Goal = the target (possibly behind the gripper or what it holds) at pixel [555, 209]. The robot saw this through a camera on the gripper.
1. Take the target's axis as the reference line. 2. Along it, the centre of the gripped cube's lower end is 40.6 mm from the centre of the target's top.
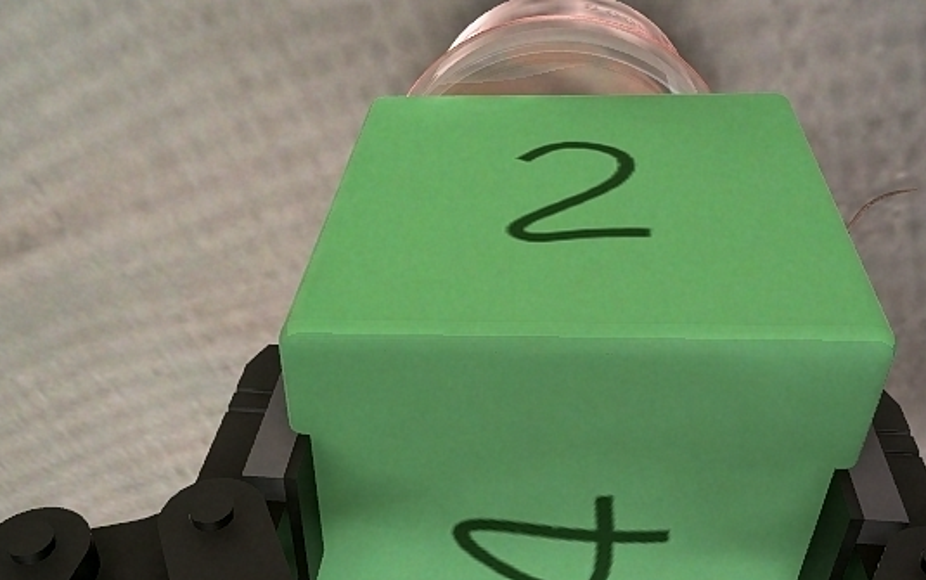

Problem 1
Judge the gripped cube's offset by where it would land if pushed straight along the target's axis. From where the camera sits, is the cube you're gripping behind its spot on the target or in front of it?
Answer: In front
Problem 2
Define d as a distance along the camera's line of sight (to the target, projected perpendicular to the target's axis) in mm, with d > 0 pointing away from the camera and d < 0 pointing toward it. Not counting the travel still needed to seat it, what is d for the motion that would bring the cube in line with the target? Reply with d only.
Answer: 10.7
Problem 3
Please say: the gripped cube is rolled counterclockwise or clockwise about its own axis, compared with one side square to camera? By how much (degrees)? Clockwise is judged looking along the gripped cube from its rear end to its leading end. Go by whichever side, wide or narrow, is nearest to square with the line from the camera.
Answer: clockwise, 3°
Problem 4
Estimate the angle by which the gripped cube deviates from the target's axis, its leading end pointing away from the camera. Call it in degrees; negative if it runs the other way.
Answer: 1
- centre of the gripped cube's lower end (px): [561, 269]
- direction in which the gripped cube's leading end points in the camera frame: [0.08, -0.61, 0.79]
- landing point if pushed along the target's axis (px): [564, 168]
